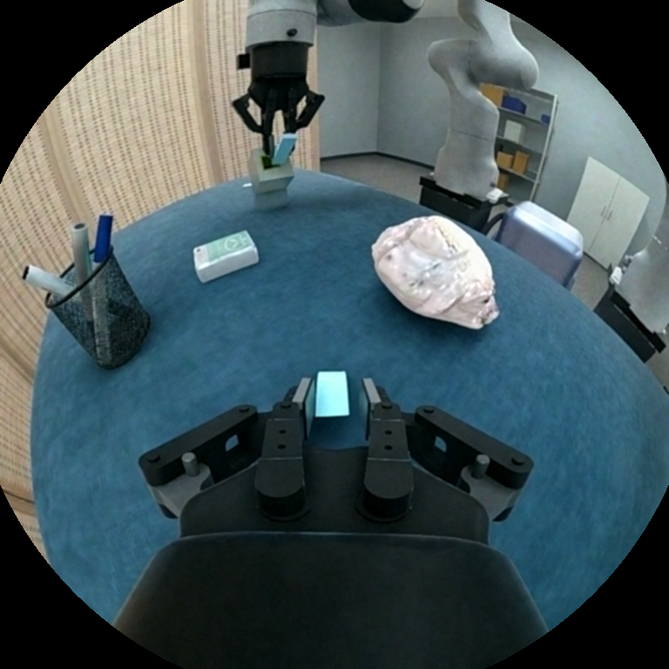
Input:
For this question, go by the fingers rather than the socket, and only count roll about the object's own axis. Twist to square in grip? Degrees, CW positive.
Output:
-9°

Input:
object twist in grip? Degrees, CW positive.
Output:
+9°

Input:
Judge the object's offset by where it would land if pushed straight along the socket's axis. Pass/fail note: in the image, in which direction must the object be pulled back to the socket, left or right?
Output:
Left

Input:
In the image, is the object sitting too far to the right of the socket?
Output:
Yes

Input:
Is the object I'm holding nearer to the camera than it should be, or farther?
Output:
It's farther than it should be.

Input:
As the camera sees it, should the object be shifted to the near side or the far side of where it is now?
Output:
the near side

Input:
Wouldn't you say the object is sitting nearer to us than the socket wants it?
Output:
No

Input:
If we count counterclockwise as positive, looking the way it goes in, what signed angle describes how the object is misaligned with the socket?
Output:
-9°
